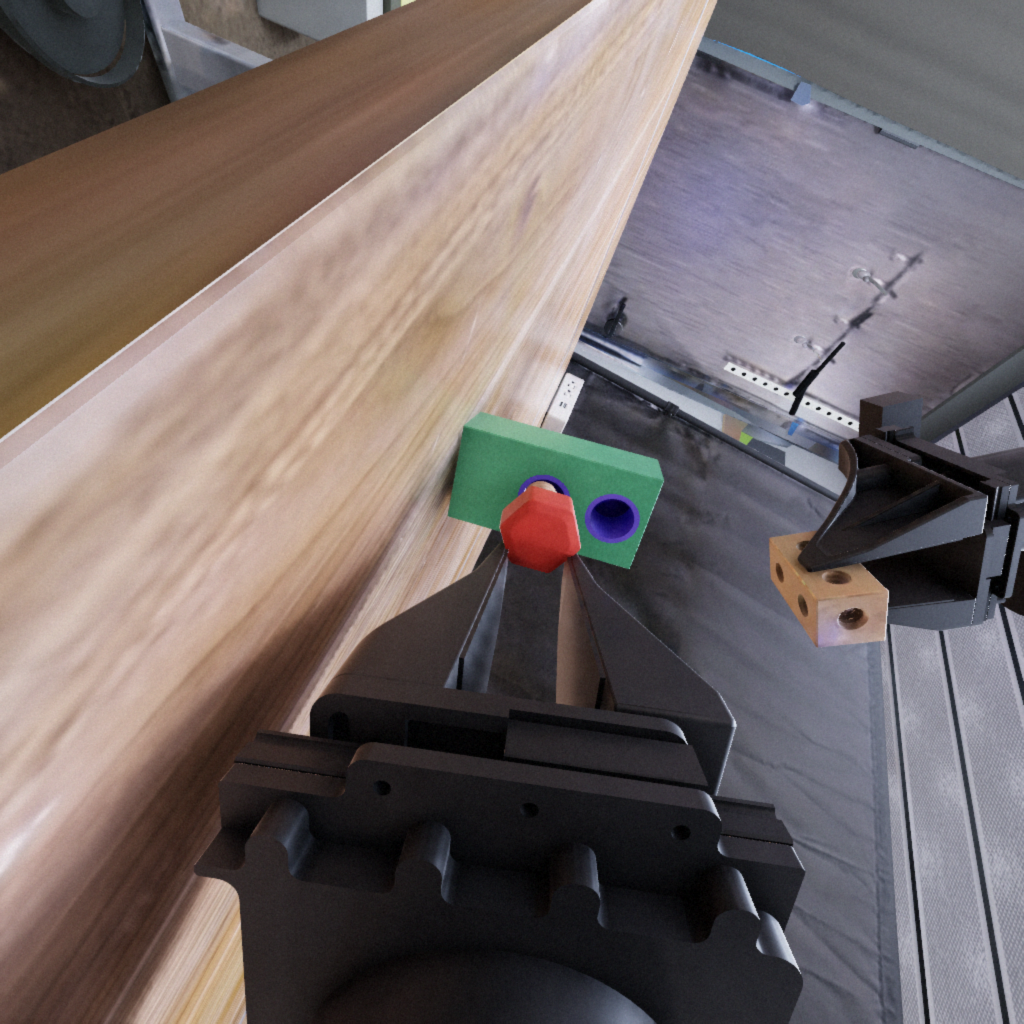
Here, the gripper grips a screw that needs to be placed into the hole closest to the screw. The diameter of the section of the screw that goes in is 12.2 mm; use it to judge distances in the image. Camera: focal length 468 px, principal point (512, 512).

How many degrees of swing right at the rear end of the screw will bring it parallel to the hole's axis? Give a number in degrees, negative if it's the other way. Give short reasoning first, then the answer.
Leading end at (540, 495)
30 mm back along its center line: (540, 532)
If it were straight, that would be at (527, 529)
The difference has a component of 12.7 px right
At about 3.18 px/mm, that's 12.7 / 3.18 = 4.0 mm
Its rear end leans asin(4.0 / 30) = 8° that way, so its leading end points left
Final answer: -8
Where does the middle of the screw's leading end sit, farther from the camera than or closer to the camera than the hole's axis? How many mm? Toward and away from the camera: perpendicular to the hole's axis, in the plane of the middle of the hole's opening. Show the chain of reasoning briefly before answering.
Leading end at (540, 495), hole at (543, 499)
Gap along the axis ≈ 7.2 mm
Pushed straight in, it lands at (543, 488)
Its miss has a component of 10.2 px closer to the camera
Scale that way ≈ 2.38 px/mm
Offset = 10.2 / 2.38 = 4.3 mm
Final answer: Closer, 4.3 mm
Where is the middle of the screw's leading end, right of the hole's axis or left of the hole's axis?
Left
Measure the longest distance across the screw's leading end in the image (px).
33 px
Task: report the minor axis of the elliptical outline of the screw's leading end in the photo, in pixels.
30 px
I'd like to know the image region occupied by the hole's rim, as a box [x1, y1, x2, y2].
[522, 479, 565, 519]
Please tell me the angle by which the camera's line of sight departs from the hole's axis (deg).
23°
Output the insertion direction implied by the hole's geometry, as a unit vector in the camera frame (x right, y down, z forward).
[0.19, -0.39, 0.90]
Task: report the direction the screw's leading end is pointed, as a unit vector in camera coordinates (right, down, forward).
[0.06, -0.42, 0.90]
